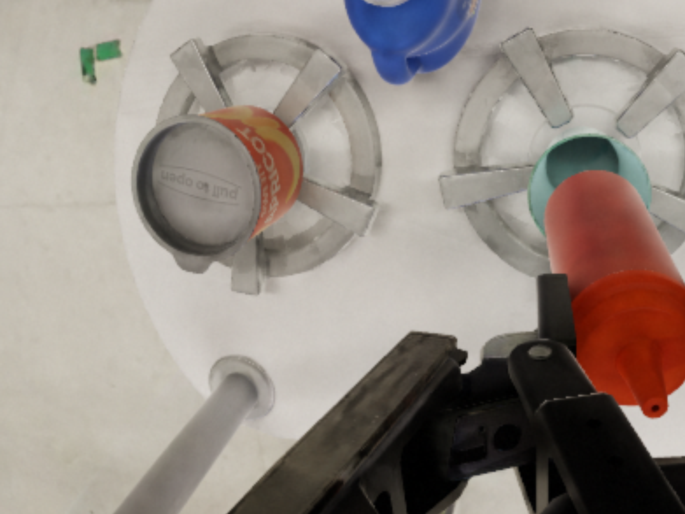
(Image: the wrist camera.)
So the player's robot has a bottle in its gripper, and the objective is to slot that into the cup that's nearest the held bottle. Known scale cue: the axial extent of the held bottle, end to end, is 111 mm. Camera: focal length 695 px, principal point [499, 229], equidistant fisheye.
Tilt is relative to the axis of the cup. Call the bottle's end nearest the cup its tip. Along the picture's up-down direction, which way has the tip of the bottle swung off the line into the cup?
Upward
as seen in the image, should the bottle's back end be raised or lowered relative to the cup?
it should be raised.
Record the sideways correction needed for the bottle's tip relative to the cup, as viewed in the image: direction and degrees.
Right, 3°
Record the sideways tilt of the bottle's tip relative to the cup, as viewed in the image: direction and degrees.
Left, 3°
